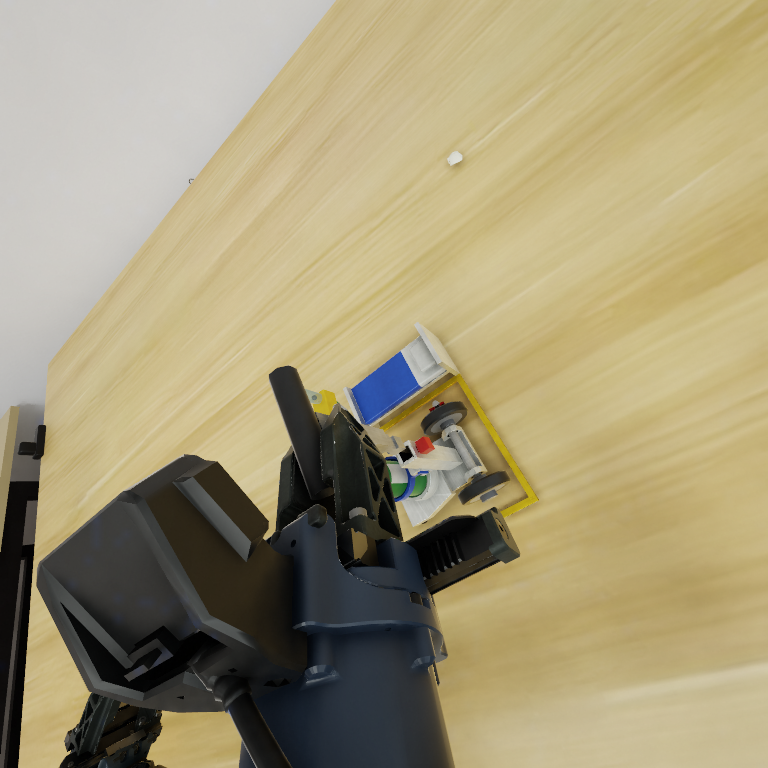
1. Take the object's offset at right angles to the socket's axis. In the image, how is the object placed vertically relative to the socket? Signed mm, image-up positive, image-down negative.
+4.5 mm
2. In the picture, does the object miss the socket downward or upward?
It misses upward in the picture.
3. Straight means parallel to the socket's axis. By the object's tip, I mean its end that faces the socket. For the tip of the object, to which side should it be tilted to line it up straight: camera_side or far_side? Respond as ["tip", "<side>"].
["tip", "camera_side"]
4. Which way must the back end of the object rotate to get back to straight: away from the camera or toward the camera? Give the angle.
Away from the camera, 5°
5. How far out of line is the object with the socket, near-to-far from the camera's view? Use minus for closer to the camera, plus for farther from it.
-5.4 mm
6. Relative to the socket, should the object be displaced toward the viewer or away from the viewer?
Away from the viewer
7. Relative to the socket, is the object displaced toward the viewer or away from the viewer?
Toward the viewer
